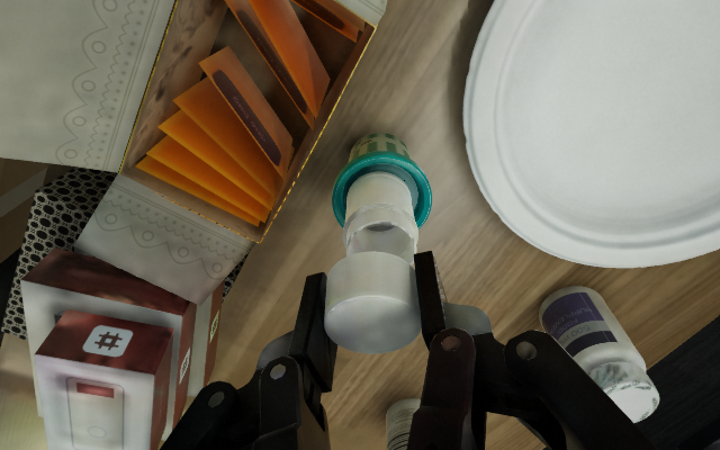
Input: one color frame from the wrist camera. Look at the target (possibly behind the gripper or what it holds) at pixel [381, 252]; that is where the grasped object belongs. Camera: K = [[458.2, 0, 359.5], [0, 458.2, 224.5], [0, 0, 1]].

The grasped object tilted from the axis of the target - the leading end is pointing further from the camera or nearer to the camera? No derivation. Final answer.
nearer
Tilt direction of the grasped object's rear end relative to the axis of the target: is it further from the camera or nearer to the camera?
further
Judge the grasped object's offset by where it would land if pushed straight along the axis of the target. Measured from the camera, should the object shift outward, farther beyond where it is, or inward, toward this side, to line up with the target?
Outward
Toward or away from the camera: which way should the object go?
Away from the camera
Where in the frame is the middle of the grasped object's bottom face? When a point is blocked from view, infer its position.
(372,282)
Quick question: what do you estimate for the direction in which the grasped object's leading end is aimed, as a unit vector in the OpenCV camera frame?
[0.01, -0.67, 0.74]
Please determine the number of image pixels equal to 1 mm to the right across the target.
2.4
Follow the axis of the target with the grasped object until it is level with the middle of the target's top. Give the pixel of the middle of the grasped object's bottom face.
(372,241)
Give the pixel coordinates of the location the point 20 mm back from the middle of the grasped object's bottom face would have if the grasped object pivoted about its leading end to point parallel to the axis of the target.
(372,320)
